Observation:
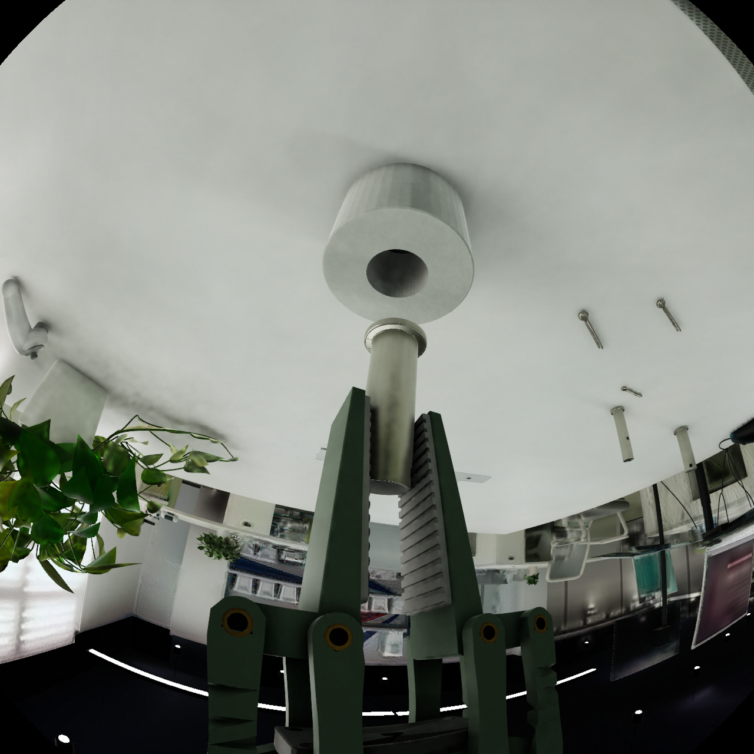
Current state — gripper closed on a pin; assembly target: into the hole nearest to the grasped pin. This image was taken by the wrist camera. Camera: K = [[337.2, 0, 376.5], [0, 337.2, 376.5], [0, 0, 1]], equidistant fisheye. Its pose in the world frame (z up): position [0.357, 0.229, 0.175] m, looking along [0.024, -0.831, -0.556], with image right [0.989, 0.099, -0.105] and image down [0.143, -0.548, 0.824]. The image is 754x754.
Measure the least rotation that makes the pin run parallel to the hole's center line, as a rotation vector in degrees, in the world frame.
[0, 0, 0]
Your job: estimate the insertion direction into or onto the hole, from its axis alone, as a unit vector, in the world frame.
[0.00, 0.00, -1.00]
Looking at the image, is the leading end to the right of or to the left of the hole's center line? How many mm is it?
2.1 mm right
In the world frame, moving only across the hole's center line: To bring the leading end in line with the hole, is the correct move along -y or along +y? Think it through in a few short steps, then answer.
Move right ≈ -2.1 mm, along [1.00, 0.07, 0.00]
Move to the far side ≈ -11.3 mm, along [0.07, -1.00, 0.00]
y: -2.1 × 0.07 + -11.3 × -1.0 = 11.2 mm
=> +y
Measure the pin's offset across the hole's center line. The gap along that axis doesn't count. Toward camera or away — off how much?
11.3 mm away from the camera.
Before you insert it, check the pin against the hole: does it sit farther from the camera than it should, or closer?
Farther
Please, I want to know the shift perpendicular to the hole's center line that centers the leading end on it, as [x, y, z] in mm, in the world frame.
[-2.9, 11.1, 0.0]
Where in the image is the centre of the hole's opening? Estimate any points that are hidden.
(397, 274)
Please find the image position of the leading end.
(395, 338)
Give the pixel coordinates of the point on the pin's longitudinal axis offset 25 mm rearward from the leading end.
(391, 387)
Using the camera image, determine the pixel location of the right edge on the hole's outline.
(428, 278)
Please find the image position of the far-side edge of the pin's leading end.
(393, 357)
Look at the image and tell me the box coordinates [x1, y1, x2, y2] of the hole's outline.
[366, 249, 428, 297]
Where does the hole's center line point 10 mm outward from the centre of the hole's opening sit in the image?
(395, 288)
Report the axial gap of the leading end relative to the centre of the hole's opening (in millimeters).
29.7
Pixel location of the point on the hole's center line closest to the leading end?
(392, 320)
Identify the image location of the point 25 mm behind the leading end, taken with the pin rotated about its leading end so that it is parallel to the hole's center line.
(391, 387)
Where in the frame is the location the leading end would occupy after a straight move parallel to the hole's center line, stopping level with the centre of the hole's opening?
(399, 293)
